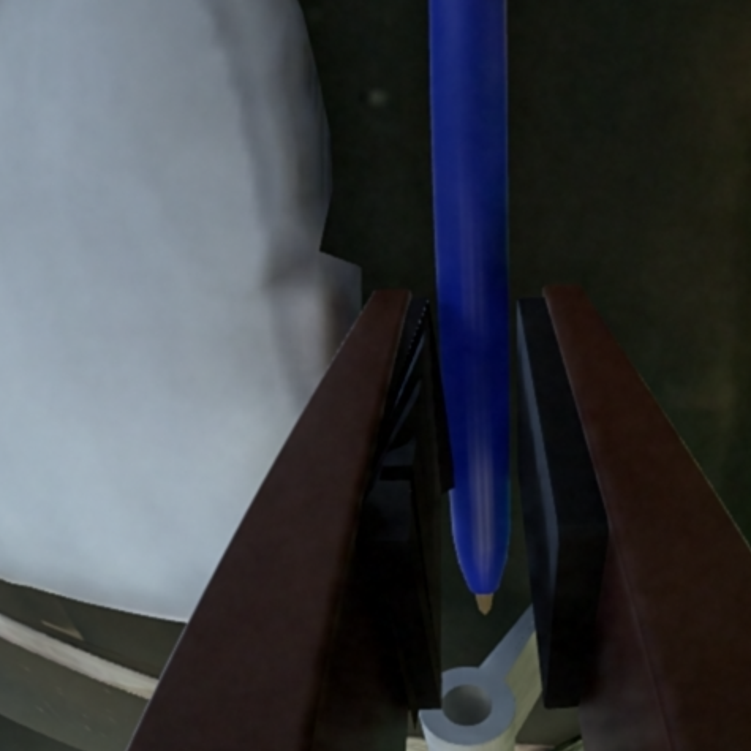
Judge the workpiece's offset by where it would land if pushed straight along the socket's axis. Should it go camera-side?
Yes.

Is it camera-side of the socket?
No.

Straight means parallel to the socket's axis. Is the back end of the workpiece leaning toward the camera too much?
No

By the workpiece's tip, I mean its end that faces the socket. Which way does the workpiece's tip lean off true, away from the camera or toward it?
Toward

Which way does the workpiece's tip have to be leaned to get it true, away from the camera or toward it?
Away

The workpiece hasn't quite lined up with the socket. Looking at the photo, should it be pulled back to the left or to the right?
It should be pulled back to the left.

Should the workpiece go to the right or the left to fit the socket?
It should go to the left.
